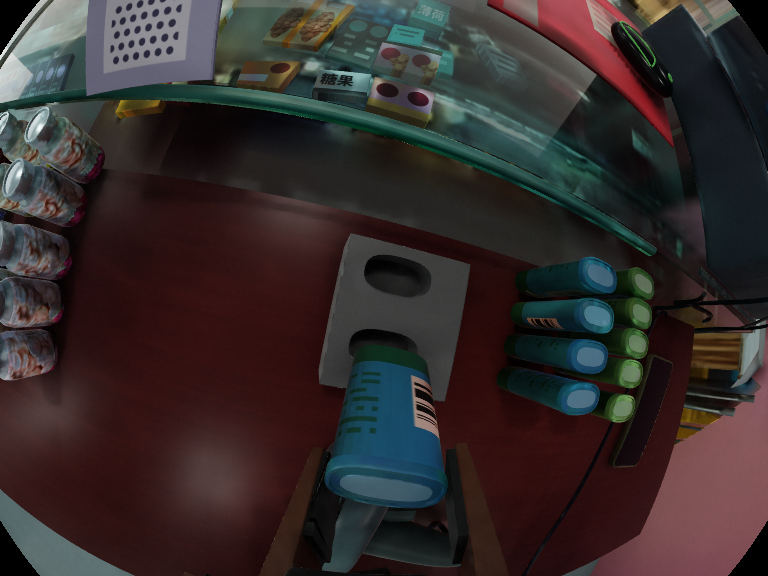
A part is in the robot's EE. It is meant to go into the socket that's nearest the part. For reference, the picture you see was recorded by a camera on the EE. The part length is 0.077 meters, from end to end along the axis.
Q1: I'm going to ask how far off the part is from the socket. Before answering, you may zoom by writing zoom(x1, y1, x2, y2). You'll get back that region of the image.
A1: zoom(290, 290, 540, 540)
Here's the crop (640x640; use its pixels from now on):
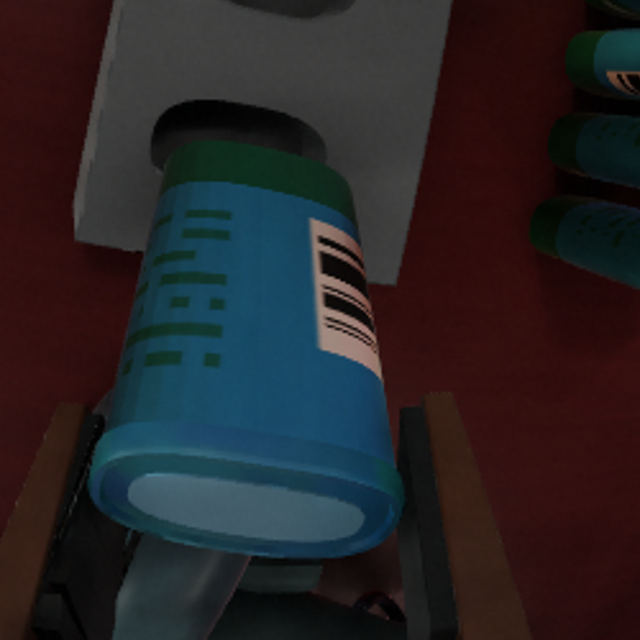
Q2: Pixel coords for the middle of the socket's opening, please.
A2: (240, 153)
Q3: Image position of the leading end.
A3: (257, 192)
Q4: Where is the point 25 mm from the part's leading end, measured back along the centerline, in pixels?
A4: (255, 267)
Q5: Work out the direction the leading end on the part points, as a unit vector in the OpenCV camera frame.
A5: [0.03, -0.31, 0.95]
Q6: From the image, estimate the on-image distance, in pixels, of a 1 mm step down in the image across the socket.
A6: 4.5
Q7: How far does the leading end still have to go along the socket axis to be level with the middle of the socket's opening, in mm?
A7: Unclear from nearly end-on: roughly 0 to 19 mm. A look from the side would help.
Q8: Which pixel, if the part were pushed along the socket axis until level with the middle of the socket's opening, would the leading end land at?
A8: (241, 180)
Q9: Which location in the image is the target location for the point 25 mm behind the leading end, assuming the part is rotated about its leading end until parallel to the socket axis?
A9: (292, 217)
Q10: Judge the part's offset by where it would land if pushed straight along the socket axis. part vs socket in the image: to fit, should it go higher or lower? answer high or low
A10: high
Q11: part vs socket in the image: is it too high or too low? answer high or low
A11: low
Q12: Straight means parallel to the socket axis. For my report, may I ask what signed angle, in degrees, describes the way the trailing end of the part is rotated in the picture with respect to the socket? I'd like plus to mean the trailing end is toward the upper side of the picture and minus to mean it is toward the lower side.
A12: -22°
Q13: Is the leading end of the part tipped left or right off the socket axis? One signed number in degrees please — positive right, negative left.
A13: 14
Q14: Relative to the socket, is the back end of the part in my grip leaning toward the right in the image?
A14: No
